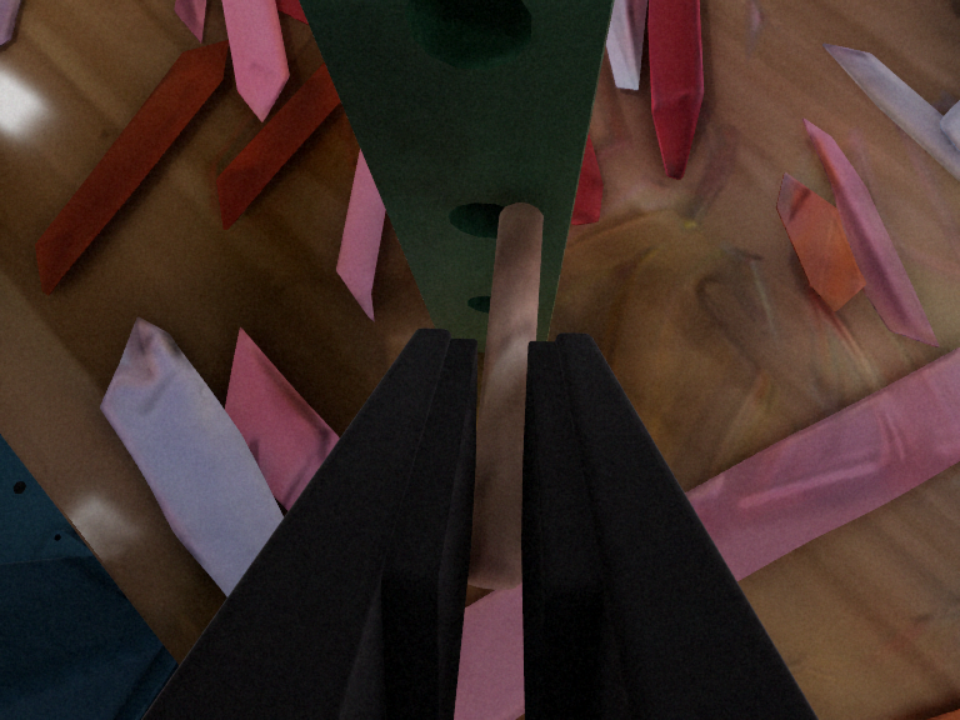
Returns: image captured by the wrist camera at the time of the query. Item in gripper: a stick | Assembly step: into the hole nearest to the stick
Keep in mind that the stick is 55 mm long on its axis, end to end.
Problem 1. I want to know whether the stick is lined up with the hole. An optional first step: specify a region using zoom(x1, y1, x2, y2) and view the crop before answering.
zoom(460, 30, 820, 390)
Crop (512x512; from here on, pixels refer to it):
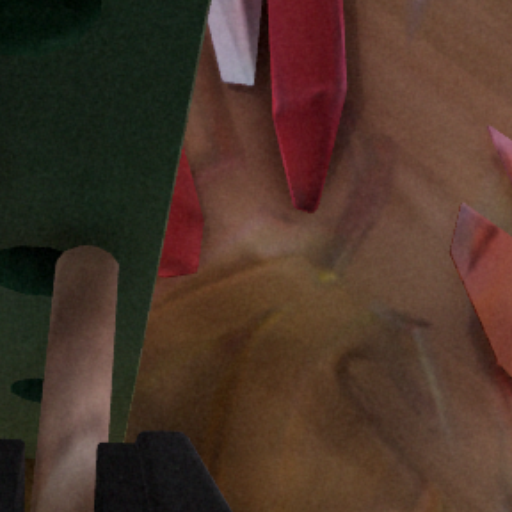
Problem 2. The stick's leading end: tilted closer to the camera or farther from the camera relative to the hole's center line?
Farther
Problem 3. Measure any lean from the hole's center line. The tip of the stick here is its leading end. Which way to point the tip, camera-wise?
Toward the camera.
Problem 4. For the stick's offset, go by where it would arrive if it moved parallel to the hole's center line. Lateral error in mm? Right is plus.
6 mm
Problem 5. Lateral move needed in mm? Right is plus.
-6 mm
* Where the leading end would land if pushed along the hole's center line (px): (89, 243)
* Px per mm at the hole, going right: 8.4
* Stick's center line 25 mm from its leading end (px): (71, 462)
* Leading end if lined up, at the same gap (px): (35, 291)
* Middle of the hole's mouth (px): (37, 272)
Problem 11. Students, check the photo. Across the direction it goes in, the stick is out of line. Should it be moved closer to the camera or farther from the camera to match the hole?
Farther
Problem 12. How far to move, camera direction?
8 mm away from the camera.
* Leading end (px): (87, 263)
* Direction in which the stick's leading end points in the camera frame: [0.09, -0.87, 0.49]
